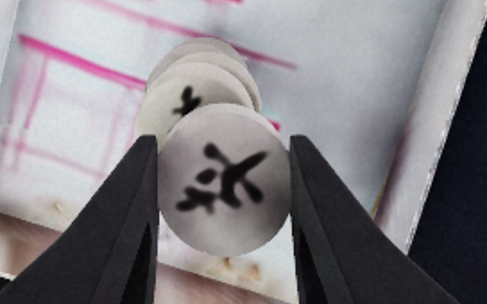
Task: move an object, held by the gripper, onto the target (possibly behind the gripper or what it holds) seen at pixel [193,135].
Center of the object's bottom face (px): (224, 167)
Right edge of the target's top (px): (254, 146)
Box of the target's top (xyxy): [133, 75, 254, 192]
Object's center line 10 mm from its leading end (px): (224, 184)
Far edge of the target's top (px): (184, 192)
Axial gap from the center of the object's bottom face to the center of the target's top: 5.7 mm
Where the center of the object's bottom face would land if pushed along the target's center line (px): (225, 154)
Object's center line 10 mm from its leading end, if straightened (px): (222, 193)
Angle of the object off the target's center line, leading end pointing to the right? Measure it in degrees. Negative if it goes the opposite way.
-1
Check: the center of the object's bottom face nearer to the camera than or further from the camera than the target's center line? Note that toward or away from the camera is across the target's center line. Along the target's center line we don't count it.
Further
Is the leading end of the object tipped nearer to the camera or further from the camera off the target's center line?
Further
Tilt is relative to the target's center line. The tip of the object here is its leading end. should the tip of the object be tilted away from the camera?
no
